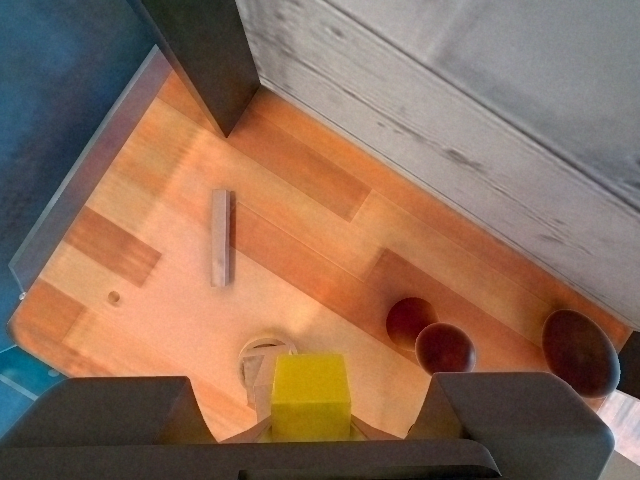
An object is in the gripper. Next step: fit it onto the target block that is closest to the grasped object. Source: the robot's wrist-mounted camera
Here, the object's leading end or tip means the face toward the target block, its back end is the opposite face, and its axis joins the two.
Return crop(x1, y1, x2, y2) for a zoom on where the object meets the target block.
crop(190, 240, 430, 480)
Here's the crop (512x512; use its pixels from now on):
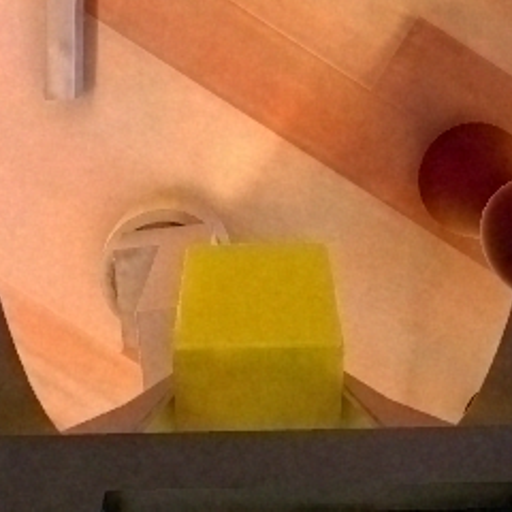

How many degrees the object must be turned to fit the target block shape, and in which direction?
6° counterclockwise

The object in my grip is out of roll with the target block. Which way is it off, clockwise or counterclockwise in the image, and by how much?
Clockwise, by 6°.

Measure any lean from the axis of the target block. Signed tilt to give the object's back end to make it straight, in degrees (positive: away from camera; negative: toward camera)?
-16°

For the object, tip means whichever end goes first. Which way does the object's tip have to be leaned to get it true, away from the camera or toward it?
Away

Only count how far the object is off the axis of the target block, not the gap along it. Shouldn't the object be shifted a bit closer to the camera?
No

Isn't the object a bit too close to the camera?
Yes

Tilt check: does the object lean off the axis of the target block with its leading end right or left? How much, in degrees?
2 degrees left

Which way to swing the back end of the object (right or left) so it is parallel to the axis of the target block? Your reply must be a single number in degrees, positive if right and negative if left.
-2
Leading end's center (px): (257, 359)
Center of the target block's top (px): (172, 370)
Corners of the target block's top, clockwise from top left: (131, 310), (198, 302), (213, 428), (146, 437)
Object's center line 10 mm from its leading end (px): (258, 398)
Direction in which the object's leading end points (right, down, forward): [-0.03, -0.29, 0.96]
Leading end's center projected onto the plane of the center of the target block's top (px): (257, 333)
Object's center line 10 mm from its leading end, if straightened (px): (258, 386)
